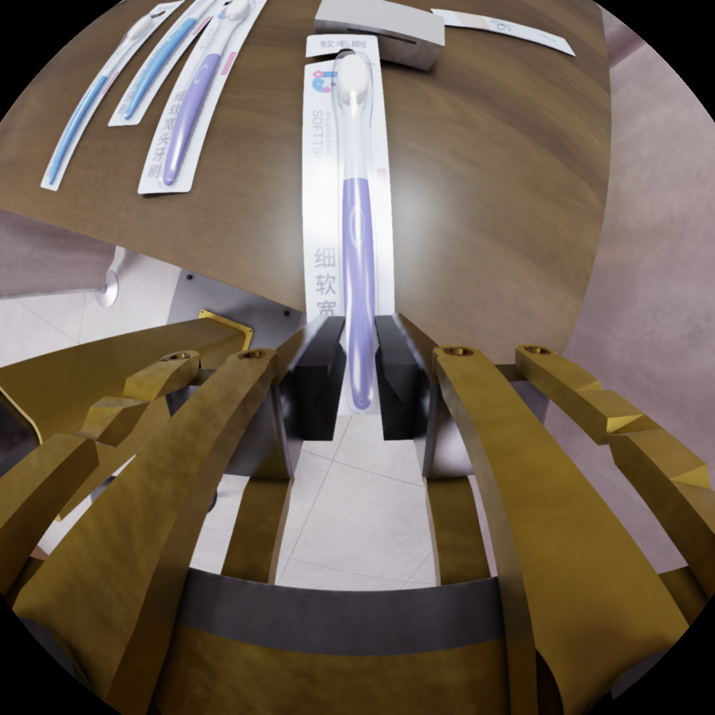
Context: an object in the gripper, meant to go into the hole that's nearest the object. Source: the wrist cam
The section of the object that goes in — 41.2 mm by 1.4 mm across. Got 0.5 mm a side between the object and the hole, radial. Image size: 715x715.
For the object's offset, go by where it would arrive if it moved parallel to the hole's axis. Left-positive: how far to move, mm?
-23.5 mm
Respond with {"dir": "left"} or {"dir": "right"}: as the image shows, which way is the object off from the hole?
{"dir": "left"}
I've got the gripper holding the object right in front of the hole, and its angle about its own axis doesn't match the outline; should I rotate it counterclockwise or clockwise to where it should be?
Rotate it 4.5° clockwise.
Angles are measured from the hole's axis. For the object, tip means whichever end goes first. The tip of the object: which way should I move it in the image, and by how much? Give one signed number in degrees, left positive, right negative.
-9.0°
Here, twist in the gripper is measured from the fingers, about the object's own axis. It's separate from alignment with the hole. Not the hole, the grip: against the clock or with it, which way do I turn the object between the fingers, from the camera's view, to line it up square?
against
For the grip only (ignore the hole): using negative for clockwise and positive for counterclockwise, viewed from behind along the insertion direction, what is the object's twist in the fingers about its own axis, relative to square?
-5.9°
